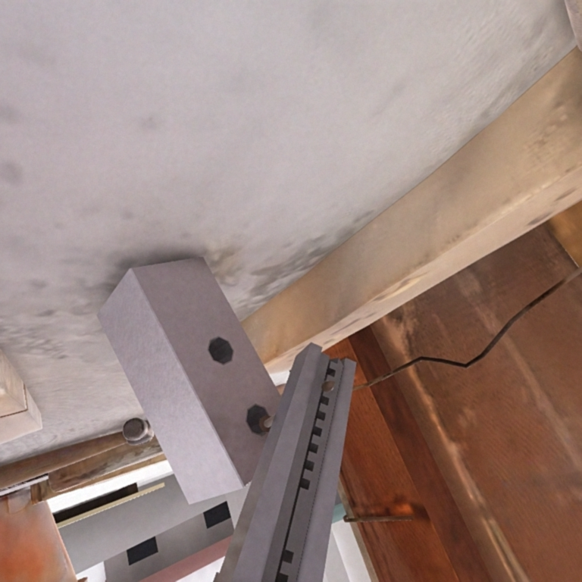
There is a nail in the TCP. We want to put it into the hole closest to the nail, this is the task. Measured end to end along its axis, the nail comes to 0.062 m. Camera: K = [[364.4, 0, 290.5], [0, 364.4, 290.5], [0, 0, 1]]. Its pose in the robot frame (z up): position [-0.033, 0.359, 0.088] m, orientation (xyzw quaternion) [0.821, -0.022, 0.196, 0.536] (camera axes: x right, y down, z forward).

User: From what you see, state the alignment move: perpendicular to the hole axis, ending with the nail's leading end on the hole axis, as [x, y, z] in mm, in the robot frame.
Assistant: [-0.3, 0.2, -2.8]
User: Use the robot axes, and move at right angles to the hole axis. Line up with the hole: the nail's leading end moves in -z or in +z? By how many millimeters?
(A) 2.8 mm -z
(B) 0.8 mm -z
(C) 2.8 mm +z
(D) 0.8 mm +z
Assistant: A
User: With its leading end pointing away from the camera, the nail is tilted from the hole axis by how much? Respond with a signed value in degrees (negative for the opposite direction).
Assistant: 22
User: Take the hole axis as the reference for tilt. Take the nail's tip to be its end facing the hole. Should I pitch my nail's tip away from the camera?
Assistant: No.
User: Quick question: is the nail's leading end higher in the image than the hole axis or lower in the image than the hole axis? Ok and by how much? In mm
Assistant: lower, 2.8 mm
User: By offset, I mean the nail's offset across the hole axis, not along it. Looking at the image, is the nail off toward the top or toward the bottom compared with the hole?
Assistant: It's off toward the bottom of the image.
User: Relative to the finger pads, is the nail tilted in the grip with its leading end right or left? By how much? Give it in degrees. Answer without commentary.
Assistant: 0 degrees
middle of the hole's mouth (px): x=258, y=419
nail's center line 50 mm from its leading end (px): x=316, y=393
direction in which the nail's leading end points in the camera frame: [-0.33, 0.47, 0.82]
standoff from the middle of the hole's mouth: 3.4 mm
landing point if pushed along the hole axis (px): x=261, y=426
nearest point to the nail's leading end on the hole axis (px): x=263, y=417
